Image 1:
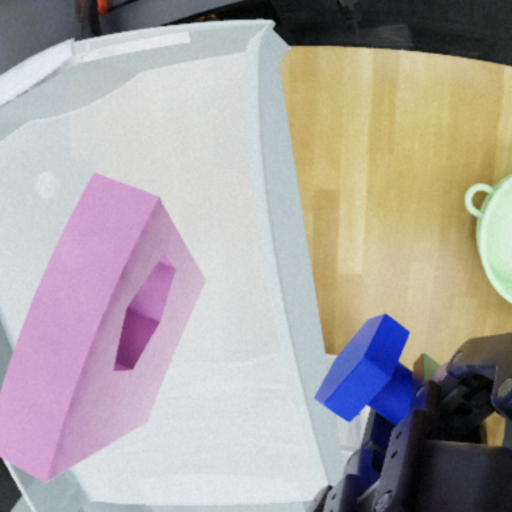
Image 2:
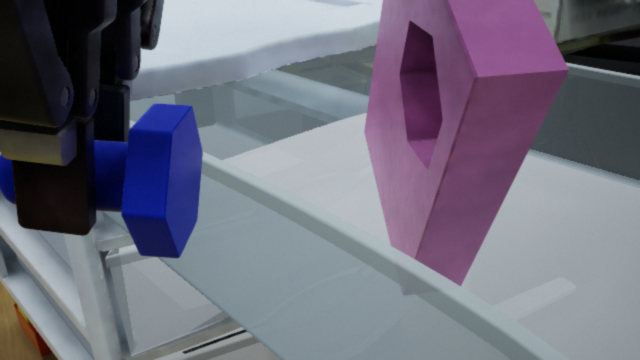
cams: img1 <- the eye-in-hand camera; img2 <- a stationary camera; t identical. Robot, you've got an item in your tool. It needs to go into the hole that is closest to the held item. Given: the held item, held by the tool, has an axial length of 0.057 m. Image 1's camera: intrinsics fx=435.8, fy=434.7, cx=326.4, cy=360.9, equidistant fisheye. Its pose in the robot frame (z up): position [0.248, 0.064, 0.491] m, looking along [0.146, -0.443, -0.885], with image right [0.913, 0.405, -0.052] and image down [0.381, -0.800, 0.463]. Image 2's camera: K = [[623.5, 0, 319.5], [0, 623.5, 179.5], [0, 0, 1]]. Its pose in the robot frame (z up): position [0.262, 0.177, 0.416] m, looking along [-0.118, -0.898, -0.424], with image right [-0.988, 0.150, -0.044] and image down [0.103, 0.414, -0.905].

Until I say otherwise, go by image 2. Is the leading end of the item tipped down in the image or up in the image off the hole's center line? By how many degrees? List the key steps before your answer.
Leading end at [186, 181]
50 mm back along its center line: [33, 171]
If it were straight, that would be at [25, 196]
The difference has a component of 23.7 px up in the image
At about 3.13 px/mm, that's 23.7 / 3.13 = 7.6 mm
Its tail end leans asin(7.6 / 50) = 9° that way, so its leading end points down in the image
Answer: 9° down
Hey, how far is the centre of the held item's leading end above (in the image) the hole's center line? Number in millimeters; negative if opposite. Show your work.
Leading end at [186, 181], hole at [418, 94]
Gap along the axis ≈ 78.8 mm
Pushed straight in, it lands at [423, 158]
Its miss has a component of 64.1 px down in the image
Scale that way ≈ 3.0 px/mm
Offset = 64.1 / 3.0 = 21.4 mm
Answer: -21.4
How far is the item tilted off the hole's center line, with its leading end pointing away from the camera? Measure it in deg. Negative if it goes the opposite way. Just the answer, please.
-8
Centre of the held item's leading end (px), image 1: [347, 357]
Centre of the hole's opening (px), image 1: [146, 315]
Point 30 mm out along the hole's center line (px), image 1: [217, 347]
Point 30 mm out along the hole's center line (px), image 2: [329, 102]
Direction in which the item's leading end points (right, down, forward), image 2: [1.00, 0.06, -0.02]
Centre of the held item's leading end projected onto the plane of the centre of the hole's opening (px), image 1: [170, 281]
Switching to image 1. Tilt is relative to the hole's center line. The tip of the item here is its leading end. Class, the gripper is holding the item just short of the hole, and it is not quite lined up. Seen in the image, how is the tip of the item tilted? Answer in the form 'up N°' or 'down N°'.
up 12°
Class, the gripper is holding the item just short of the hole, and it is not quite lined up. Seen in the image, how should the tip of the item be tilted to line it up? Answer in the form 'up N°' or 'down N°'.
down 12°
